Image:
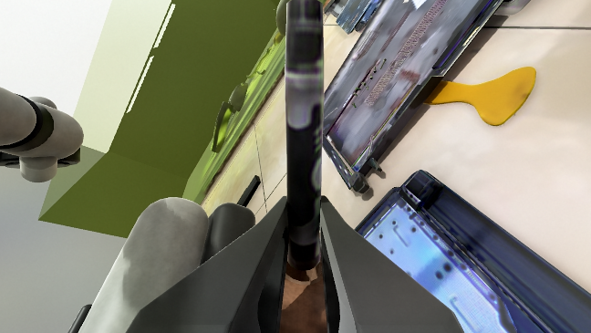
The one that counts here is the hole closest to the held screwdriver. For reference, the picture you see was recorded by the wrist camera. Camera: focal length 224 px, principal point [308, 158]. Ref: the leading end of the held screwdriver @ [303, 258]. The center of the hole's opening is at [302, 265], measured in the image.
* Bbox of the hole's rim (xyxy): [282, 251, 321, 281]
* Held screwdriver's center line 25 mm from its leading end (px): [303, 222]
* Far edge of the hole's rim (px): [304, 251]
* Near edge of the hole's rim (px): [298, 281]
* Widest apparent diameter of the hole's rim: 40 px
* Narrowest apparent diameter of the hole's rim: 29 px
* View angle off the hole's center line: 48 degrees
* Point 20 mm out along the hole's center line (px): [308, 235]
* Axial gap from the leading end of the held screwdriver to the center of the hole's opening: 8.2 mm
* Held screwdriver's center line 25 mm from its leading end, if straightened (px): [311, 219]
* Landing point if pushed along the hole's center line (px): [301, 269]

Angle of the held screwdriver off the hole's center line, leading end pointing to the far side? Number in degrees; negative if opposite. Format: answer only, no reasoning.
9

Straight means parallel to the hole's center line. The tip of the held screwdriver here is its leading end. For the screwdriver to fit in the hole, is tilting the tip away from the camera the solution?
No

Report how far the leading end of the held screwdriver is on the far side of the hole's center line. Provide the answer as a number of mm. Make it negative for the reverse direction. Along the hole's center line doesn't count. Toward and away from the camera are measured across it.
-3.8

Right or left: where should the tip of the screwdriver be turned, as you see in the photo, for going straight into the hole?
left

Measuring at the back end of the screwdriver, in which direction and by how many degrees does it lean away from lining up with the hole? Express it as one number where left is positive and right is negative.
+8°
